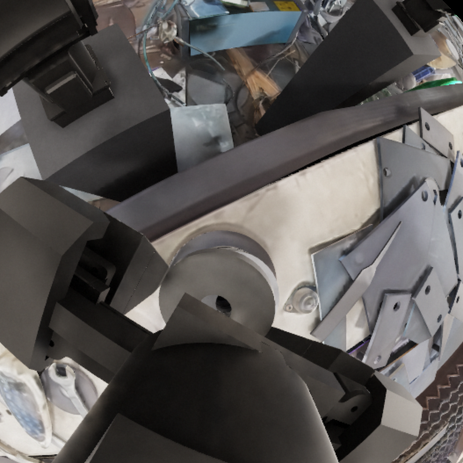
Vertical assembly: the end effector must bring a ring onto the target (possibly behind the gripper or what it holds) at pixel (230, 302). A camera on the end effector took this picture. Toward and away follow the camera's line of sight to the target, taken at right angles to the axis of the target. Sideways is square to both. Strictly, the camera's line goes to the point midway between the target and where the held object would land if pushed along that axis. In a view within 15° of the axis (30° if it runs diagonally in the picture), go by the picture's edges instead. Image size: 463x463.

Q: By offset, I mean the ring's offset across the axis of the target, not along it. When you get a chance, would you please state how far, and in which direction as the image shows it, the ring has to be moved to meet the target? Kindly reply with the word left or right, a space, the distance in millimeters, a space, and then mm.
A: right 8.3 mm

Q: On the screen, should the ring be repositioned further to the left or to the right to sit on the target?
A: It should be repositioned further to the right.

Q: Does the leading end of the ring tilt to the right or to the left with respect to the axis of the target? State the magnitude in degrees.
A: 20.0° right

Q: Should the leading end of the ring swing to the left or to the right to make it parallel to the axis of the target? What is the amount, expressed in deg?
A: 20.0° left

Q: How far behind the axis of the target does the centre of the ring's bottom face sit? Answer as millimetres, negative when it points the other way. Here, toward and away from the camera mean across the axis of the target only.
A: -10.2

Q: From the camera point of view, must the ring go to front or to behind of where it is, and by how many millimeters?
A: To behind, 10.2 mm

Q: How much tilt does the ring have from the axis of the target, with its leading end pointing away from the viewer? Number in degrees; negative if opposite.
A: -3.2

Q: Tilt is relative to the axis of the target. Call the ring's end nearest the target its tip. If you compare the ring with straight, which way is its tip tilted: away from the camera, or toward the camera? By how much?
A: Toward the camera, 3.2 degrees
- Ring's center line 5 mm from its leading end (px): (215, 307)
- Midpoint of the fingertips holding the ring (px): (219, 304)
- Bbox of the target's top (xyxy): [178, 251, 279, 348]
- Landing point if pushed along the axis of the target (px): (214, 295)
